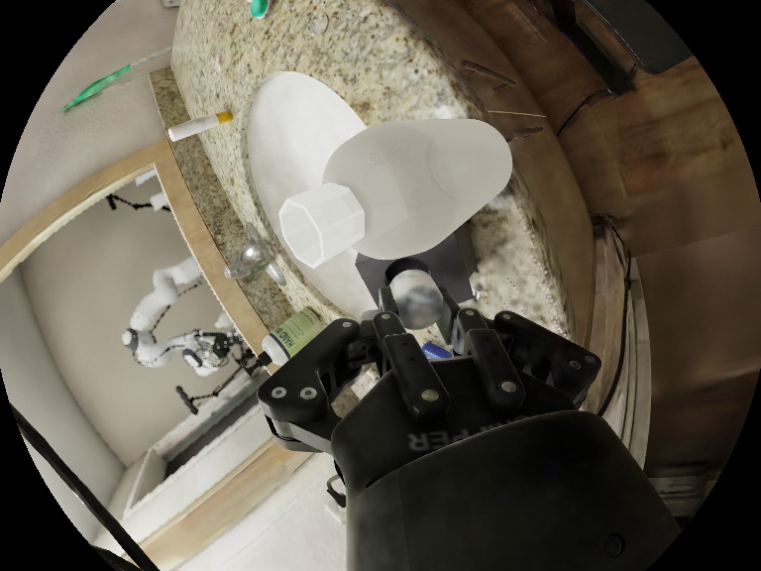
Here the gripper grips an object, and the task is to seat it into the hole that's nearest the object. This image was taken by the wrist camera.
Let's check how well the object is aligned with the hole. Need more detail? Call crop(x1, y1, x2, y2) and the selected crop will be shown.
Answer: crop(370, 240, 470, 340)
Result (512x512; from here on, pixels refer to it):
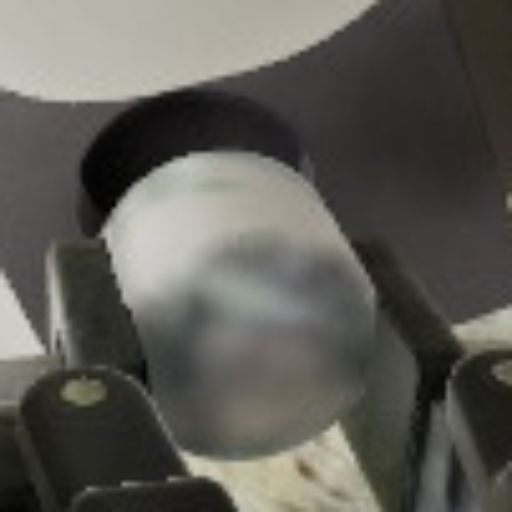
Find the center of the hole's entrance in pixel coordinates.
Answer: (195, 198)
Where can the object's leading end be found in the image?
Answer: (216, 265)
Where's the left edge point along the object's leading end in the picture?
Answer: (95, 286)
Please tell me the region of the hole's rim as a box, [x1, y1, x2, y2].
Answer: [75, 89, 314, 298]
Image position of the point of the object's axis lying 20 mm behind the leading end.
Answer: (249, 345)
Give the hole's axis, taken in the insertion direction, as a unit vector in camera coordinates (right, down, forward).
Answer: [0.03, -0.51, 0.86]
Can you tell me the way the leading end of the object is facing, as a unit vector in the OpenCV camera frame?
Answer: [-0.08, -0.43, 0.90]
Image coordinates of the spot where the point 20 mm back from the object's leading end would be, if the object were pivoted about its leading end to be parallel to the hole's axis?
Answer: (228, 359)
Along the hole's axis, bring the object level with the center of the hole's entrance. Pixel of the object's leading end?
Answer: (206, 185)
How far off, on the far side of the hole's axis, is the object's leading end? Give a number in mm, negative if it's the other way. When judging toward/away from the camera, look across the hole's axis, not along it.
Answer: -1.8
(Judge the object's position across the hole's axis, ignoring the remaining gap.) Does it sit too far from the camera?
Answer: No.
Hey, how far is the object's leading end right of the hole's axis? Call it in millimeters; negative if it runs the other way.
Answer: 1.7
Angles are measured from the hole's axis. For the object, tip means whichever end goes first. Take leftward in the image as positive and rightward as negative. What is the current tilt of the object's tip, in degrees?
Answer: 7°
